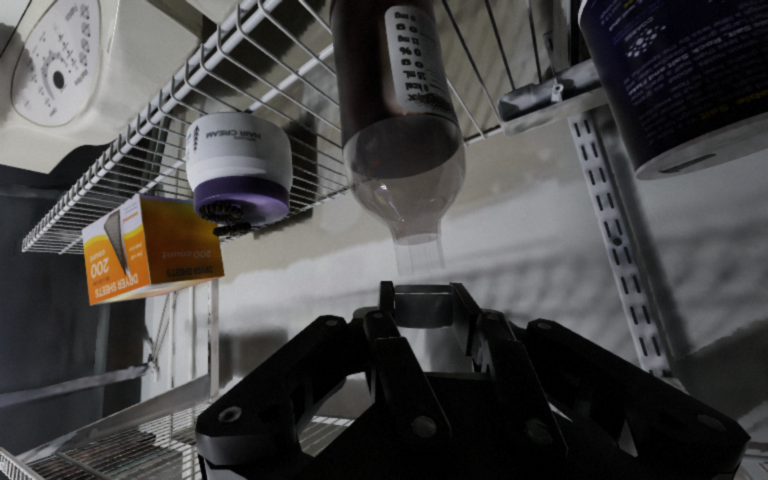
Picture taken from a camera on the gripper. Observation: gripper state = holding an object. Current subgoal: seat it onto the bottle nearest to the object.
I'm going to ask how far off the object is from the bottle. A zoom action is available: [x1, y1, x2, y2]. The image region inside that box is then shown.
[380, 240, 490, 350]
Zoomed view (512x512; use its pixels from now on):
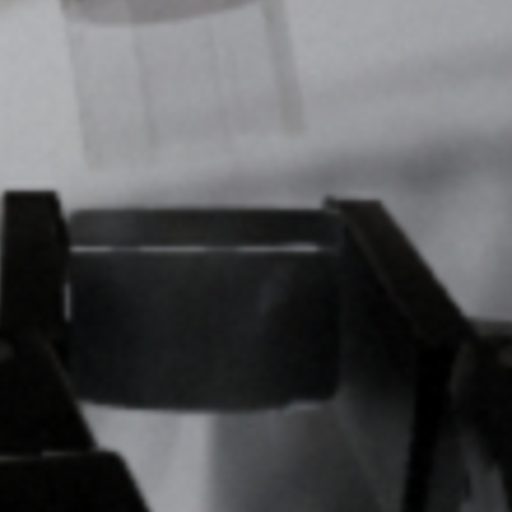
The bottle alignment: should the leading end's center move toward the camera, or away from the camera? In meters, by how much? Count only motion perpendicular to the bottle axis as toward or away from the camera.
Unclear from this view: probably between 0.0140 m toward and 0.0110 m away. I'd look again from closer, or from another side.
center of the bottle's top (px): [195, 153]
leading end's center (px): [202, 212]
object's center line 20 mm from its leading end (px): [206, 394]
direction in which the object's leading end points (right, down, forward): [0.01, -0.98, 0.19]
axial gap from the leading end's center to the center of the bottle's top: 0.0067 m
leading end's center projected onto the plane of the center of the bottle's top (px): [193, 153]
